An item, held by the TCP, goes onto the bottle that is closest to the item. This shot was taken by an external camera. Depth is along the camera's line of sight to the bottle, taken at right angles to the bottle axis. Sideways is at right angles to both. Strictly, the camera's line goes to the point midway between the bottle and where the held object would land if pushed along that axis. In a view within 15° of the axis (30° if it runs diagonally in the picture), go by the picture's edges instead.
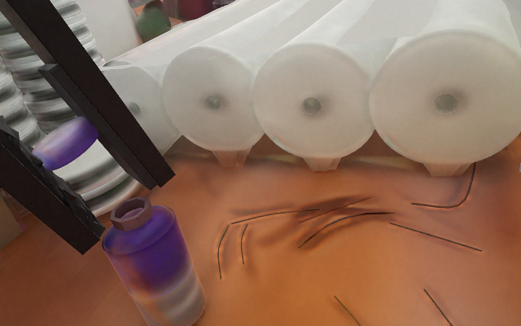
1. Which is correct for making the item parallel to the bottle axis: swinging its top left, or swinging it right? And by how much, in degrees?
14° right
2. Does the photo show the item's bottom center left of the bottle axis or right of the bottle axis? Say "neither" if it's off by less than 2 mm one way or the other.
left
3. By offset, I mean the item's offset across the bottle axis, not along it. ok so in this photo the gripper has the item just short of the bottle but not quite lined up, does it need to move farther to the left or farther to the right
farther to the right
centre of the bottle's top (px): (129, 208)
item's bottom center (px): (74, 152)
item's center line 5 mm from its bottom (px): (62, 139)
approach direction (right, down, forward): [0.20, 0.84, 0.50]
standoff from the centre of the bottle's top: 24 mm
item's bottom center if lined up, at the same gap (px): (100, 146)
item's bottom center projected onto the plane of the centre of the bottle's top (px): (106, 213)
